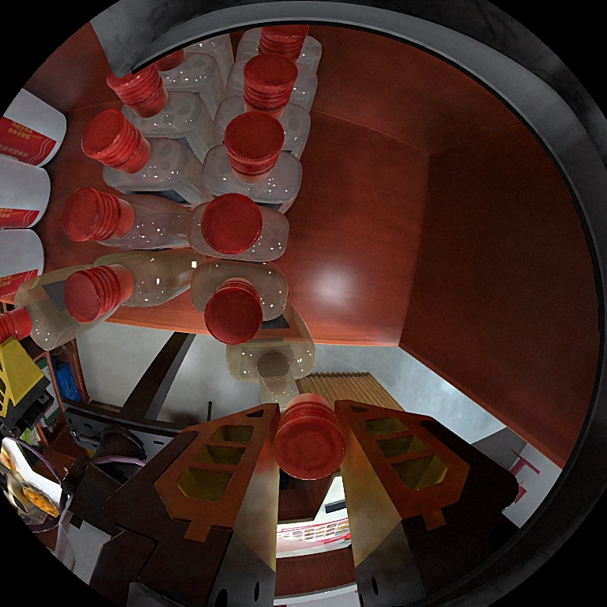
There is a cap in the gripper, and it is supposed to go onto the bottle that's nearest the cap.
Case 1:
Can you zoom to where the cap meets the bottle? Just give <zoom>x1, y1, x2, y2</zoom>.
<zoom>240, 330, 410, 500</zoom>
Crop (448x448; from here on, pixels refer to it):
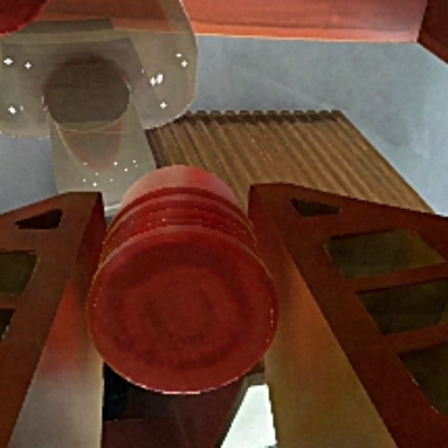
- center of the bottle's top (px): (106, 177)
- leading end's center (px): (179, 222)
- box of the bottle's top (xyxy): [54, 133, 157, 216]
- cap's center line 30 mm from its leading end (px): (182, 298)
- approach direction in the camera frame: [-0.22, -0.24, 0.95]
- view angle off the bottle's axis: 36 deg
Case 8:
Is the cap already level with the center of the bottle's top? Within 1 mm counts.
no
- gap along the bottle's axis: 12.8 mm
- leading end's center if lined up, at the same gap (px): (117, 221)
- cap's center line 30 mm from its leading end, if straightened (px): (232, 356)
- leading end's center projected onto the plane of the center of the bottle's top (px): (163, 179)
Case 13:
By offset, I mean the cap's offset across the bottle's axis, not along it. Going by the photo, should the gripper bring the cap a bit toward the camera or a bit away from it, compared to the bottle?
A bit toward the camera, 4.3 mm.
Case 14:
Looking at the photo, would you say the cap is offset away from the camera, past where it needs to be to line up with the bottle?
Yes
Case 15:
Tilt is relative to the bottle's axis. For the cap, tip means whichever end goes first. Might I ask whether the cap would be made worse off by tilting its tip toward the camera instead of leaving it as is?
No
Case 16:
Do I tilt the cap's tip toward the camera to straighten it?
Yes.
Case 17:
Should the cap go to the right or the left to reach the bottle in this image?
The left
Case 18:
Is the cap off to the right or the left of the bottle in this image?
The right
